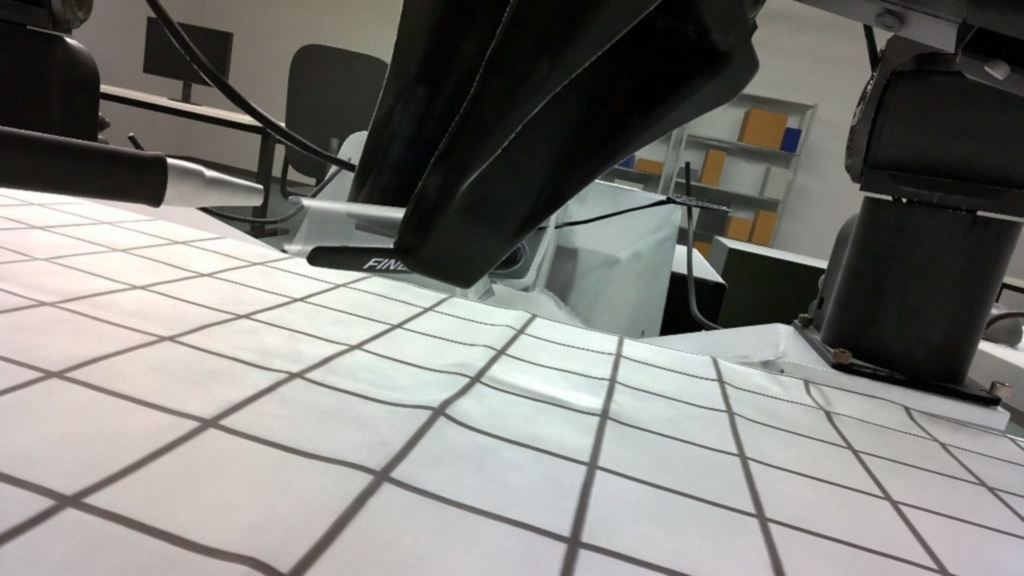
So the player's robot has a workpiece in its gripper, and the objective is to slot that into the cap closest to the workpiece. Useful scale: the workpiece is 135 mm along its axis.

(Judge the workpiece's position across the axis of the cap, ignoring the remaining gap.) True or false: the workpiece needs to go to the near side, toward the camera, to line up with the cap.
True

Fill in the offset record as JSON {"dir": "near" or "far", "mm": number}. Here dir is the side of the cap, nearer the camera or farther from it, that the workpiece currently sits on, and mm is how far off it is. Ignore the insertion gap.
{"dir": "far", "mm": 6.6}

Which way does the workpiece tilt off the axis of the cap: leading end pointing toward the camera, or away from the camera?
Toward

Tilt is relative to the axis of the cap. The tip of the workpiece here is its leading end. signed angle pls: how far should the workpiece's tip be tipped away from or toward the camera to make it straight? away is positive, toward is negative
+10°
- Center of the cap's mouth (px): [292, 225]
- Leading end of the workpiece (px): [261, 195]
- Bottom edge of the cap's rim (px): [291, 252]
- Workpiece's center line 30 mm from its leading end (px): [44, 163]
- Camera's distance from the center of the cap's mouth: 11.2 cm
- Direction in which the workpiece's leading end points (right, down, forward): [0.77, 0.05, 0.64]
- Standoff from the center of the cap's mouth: 2.2 mm
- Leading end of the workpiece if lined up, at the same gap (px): [280, 224]
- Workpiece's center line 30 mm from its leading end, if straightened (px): [50, 173]
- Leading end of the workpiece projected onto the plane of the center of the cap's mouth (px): [274, 196]
